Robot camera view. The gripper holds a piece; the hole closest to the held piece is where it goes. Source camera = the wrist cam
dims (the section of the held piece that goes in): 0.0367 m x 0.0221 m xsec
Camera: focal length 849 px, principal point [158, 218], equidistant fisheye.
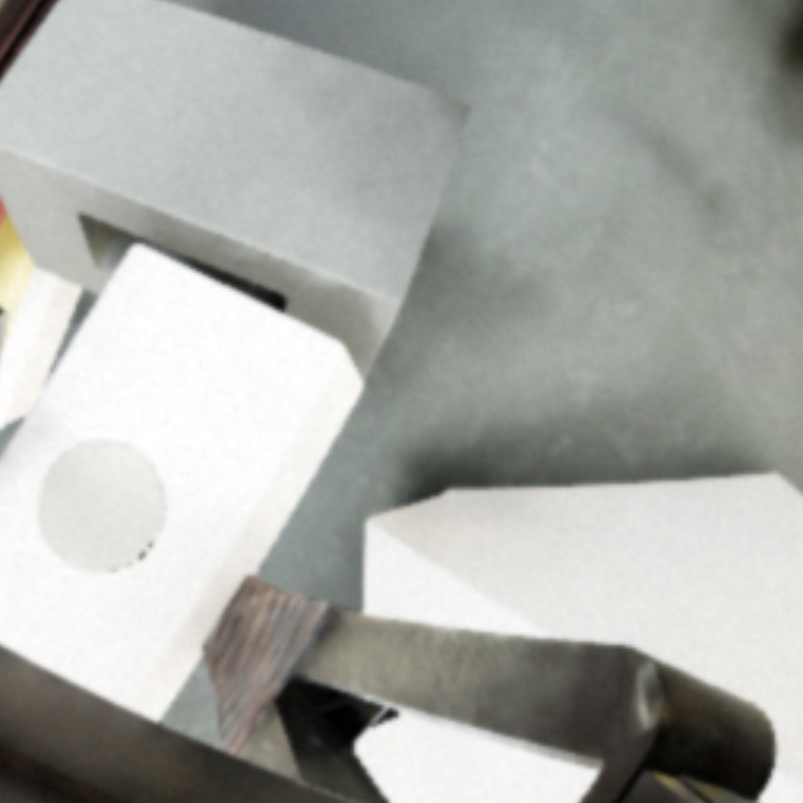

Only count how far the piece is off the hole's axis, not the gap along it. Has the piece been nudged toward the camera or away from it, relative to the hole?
Toward it
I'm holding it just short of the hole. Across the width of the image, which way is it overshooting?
To the right.
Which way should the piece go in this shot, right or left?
It should go left.
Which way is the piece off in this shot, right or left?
It's off to the right.
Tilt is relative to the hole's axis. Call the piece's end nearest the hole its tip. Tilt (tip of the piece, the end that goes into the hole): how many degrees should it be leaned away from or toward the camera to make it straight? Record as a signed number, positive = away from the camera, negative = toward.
11°
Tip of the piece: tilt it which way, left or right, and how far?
4° to the left
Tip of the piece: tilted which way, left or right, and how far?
4° to the right
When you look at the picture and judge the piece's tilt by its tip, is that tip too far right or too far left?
The tip is too far right.
